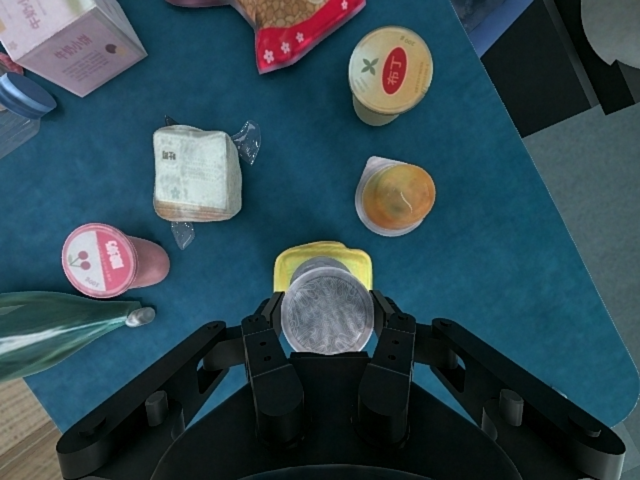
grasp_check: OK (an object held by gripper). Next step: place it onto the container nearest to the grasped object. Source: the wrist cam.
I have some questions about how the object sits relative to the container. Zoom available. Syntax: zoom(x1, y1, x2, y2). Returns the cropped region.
zoom(240, 220, 400, 380)
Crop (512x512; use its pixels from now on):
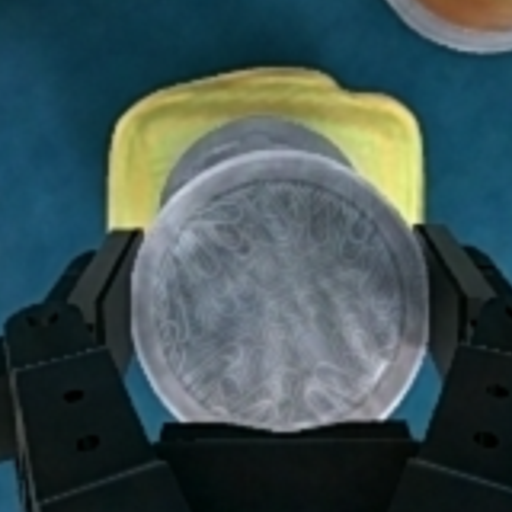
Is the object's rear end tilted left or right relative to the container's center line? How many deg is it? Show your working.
Leading end at (279, 291)
10 mm back along its center line: (279, 305)
If it were straight, that would be at (279, 312)
The difference has a component of 0.1 px right
At about 4.89 px/mm, that's 0.1 / 4.89 = 0.0 mm
Its rear end leans asin(0.0 / 10) = 0° that way
Answer: 0°
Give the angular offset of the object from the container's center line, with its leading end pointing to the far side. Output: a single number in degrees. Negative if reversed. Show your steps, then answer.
If it were straight, the object would be seen about 24° from end-on
It's seen about 15° from end-on
Its rear end leans 24 - 15 = 9° to the near side, so its leading end points to the far side
Answer: 9
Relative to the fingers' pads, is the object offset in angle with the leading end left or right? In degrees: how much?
0°
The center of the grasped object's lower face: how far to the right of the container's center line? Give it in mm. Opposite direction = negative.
4.0
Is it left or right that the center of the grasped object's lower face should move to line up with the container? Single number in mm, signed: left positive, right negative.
4.0
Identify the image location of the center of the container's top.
(263, 233)
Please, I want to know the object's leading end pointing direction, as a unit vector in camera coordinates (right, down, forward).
[0.02, 0.07, 1.00]
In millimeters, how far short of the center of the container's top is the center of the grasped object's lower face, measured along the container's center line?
Unclear from this far: probably 34 to 54 mm. A closer look would settle it.
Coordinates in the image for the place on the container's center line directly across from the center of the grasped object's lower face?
(260, 293)
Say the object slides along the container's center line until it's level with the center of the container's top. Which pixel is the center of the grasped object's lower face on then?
(277, 231)
